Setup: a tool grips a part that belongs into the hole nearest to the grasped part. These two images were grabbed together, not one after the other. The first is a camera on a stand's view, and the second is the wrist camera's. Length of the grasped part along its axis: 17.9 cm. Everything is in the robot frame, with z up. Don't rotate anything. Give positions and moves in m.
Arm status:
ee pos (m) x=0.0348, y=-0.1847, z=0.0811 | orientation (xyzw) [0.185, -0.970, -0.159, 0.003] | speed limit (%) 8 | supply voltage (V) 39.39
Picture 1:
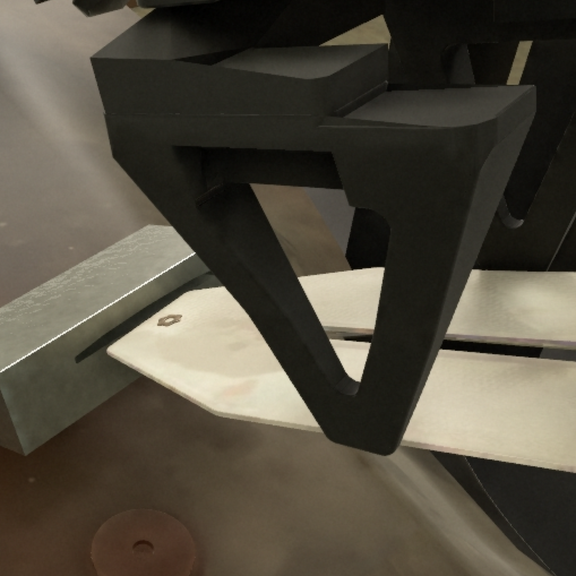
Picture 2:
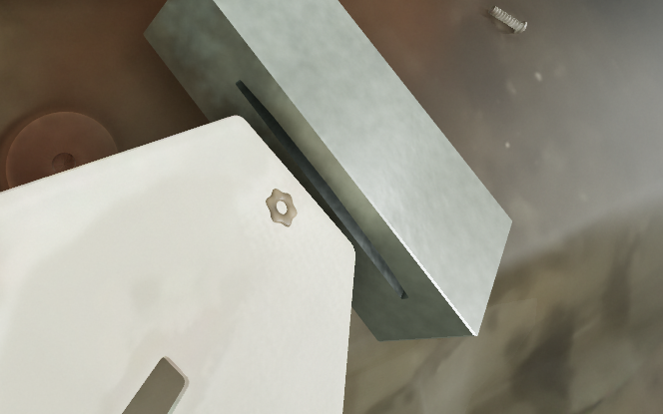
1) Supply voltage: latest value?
39.39 V
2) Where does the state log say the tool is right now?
x=0.0348, y=-0.1847, z=0.0811
